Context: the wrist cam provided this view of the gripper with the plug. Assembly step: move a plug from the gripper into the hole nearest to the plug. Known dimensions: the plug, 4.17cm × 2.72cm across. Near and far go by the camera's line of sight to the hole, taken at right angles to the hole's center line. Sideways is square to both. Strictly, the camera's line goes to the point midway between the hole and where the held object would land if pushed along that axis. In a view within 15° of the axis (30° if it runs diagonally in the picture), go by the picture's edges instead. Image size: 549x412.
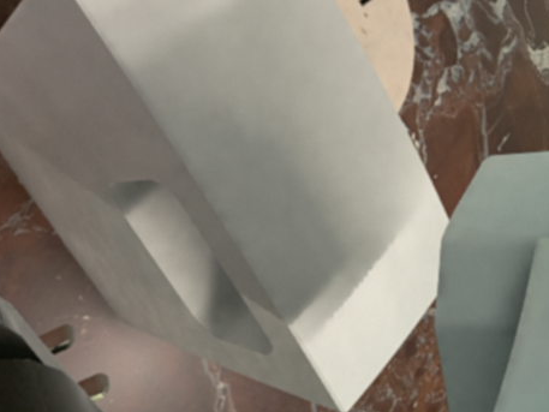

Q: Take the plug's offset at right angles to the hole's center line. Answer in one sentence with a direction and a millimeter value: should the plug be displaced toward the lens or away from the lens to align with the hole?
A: It should be displaced 2.6 mm away from the lens.
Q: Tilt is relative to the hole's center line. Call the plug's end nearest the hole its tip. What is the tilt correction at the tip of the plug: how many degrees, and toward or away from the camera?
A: 22° away from the camera
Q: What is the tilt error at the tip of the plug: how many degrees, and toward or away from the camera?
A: 22° toward the camera
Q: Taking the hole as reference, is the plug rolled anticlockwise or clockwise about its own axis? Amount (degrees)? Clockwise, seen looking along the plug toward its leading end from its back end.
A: clockwise, 8 degrees
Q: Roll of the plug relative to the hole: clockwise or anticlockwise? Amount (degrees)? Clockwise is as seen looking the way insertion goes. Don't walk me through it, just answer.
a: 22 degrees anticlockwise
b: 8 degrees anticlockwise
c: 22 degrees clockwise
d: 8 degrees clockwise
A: d
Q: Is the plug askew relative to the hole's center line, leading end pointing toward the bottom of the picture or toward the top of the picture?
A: down
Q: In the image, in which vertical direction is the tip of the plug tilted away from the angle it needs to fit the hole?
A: Down
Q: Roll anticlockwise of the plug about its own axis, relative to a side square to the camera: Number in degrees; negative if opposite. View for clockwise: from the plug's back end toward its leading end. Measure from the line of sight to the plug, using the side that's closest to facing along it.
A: -33
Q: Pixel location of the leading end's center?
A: [91, 358]
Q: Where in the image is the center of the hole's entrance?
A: [189, 269]
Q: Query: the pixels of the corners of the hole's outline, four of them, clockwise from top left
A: [102, 183], [163, 178], [283, 360], [206, 334]
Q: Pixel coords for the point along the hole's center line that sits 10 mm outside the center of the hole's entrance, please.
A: [151, 302]
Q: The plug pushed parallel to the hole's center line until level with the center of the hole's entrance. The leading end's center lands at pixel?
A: [194, 269]
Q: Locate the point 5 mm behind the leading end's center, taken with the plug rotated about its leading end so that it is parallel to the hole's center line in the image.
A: [70, 375]
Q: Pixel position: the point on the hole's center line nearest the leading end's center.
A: [88, 356]
